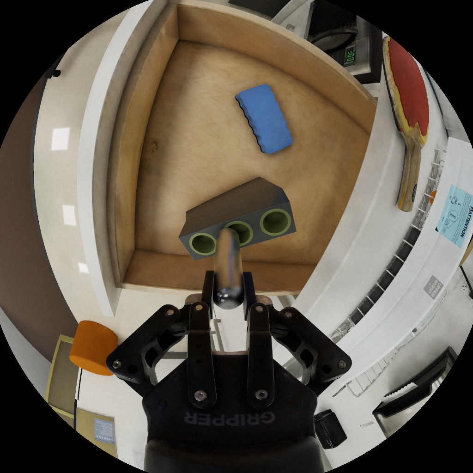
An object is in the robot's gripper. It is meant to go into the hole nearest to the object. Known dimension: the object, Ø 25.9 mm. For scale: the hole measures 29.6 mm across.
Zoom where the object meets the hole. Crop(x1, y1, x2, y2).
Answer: crop(180, 200, 280, 300)
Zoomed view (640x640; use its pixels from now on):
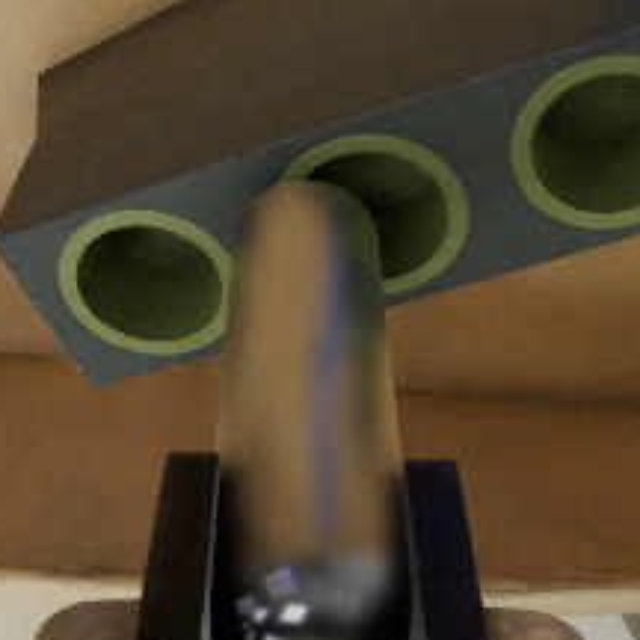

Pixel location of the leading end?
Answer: (305, 238)

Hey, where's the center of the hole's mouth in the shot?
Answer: (369, 219)

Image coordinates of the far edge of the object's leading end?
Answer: (303, 295)

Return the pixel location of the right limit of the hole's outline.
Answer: (449, 224)

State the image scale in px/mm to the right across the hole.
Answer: 5.4

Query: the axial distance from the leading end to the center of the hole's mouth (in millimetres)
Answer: 6.1

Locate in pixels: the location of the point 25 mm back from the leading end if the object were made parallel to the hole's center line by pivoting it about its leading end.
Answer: (296, 330)

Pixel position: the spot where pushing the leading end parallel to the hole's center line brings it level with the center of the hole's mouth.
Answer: (307, 218)

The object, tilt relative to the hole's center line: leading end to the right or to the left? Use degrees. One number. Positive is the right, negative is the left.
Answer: -4

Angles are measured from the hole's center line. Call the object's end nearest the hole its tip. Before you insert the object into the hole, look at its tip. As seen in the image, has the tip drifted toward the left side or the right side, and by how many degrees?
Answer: The left side, 4 degrees

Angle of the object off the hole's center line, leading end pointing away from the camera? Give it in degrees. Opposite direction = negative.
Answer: 4

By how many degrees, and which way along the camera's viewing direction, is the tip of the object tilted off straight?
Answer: 4° away from the camera

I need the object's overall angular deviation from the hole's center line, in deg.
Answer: 5
